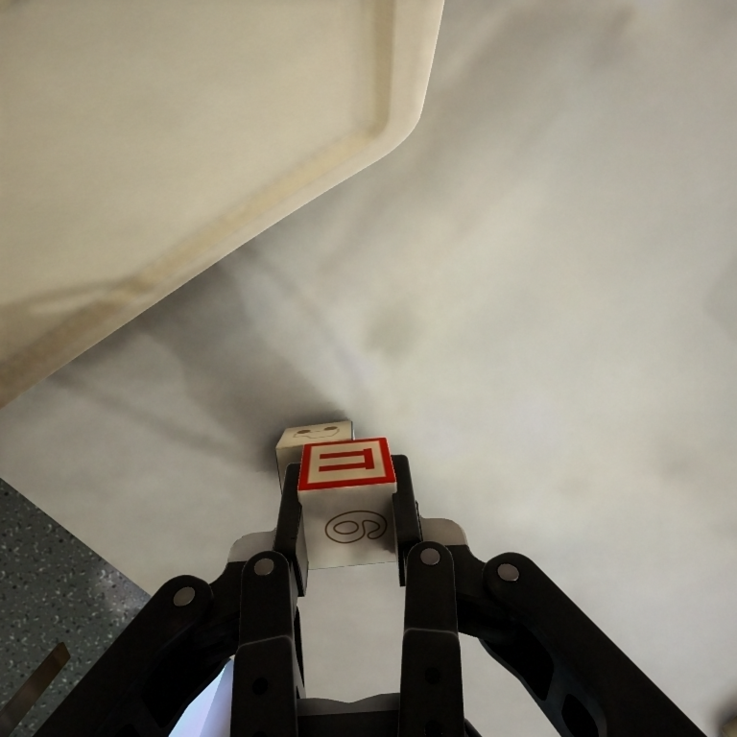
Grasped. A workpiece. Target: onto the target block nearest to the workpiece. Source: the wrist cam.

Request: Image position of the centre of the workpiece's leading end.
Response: (348, 476)
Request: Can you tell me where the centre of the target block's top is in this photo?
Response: (318, 481)
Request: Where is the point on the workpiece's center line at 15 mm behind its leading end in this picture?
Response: (349, 499)
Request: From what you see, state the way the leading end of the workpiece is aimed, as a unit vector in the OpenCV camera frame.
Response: [-0.07, -0.31, 0.95]
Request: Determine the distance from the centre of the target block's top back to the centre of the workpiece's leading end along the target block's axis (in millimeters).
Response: 6.0
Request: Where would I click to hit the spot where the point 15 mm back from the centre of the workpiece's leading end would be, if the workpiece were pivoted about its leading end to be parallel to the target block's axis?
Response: (347, 491)
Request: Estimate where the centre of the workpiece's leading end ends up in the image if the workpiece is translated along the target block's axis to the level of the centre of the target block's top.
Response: (348, 470)
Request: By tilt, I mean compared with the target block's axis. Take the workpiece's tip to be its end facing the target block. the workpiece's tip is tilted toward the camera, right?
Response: yes
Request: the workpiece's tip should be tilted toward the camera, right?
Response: no
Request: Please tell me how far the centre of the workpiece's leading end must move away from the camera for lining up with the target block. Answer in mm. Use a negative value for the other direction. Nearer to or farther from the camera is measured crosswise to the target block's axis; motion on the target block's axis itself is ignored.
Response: 5.2
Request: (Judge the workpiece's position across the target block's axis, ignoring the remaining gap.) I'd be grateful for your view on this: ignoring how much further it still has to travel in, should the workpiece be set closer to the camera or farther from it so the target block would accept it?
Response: farther
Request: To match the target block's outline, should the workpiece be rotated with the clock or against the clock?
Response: against
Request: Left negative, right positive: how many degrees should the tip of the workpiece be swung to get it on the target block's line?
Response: 3°
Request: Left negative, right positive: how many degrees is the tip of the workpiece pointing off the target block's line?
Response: -3°
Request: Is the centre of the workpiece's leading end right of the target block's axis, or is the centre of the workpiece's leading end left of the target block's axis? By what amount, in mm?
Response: 10.8 mm right
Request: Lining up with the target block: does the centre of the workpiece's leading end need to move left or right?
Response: Left
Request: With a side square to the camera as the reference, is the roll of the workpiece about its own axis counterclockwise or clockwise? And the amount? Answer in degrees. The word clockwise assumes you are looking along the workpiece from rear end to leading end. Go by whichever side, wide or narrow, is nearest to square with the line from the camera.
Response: 2° counterclockwise
